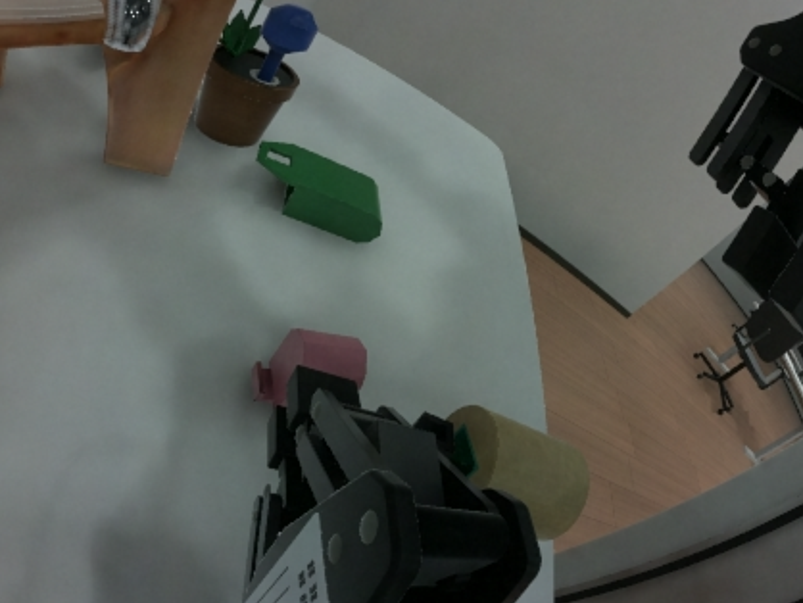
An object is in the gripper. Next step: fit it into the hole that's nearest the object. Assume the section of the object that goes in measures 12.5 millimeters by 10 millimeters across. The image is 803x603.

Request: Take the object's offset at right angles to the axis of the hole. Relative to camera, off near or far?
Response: Far
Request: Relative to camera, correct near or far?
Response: Near
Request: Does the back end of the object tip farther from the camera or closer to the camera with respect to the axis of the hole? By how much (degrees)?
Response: Farther, 7.6°
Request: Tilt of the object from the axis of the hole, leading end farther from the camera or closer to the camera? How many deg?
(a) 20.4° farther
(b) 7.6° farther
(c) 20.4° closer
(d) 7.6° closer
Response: d
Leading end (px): (445, 446)
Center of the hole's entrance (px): (455, 460)
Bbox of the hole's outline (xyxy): [437, 427, 475, 495]
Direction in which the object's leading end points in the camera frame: [0.89, 0.41, 0.20]
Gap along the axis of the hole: 2.2 mm
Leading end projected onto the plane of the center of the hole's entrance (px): (451, 448)
